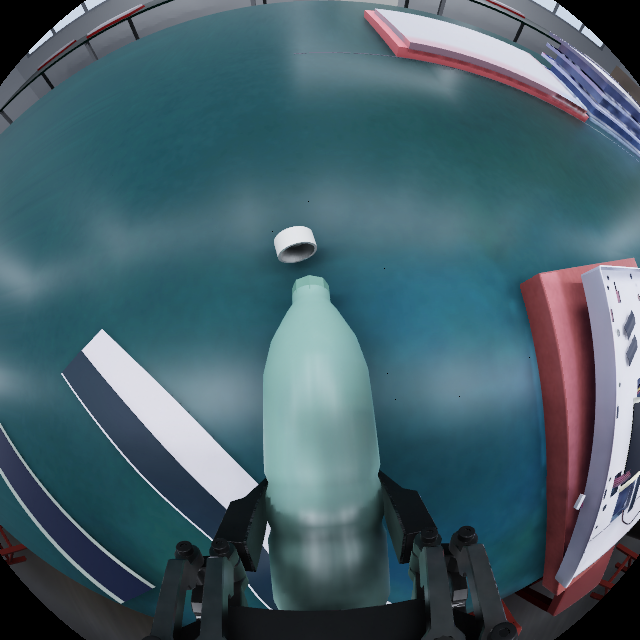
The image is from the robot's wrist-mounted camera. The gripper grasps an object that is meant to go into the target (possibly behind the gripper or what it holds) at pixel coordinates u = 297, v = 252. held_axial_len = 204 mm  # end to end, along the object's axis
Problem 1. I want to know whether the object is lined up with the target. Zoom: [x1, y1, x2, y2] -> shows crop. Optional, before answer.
[230, 200, 450, 420]
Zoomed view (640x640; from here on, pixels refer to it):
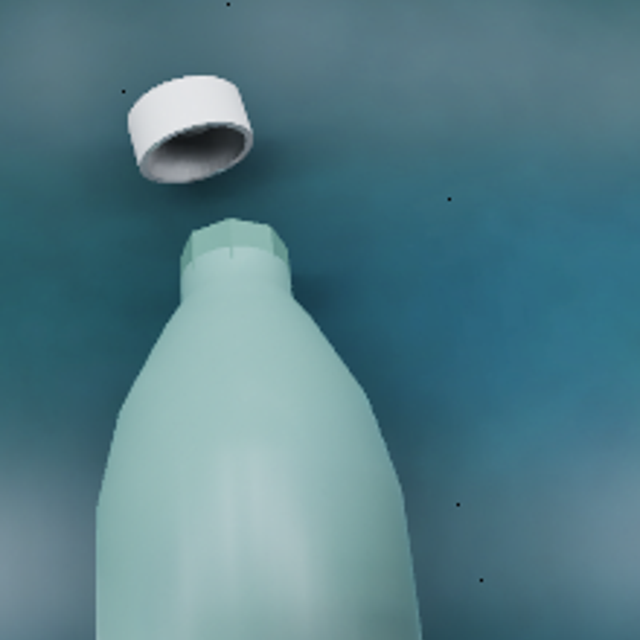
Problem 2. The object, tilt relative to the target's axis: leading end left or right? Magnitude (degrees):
right, 11°
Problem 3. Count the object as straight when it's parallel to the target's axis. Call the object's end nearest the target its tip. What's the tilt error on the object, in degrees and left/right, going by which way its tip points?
11° right
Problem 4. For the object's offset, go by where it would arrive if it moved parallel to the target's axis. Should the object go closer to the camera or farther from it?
Farther
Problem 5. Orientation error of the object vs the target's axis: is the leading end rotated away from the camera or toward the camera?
away
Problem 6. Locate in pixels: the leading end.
[234, 252]
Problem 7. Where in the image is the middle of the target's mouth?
[196, 154]
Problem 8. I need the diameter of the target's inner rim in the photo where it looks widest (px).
102 px
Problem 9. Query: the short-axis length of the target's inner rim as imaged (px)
47 px
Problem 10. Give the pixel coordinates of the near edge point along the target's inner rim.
[189, 130]
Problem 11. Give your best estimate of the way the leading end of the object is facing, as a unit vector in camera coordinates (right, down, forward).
[-0.07, -0.86, 0.51]
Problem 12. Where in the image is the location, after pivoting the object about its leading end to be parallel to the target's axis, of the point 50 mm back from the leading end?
[295, 456]
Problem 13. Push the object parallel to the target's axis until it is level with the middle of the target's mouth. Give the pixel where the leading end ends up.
[199, 139]
